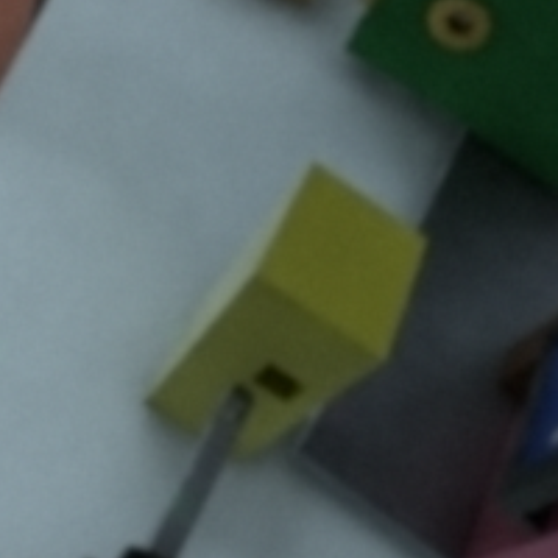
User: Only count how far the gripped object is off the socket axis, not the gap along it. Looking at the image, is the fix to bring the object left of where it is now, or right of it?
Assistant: The fix is to bring it right.

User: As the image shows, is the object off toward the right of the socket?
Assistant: No

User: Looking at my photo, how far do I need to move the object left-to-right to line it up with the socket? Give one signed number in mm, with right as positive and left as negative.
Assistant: +8.6 mm
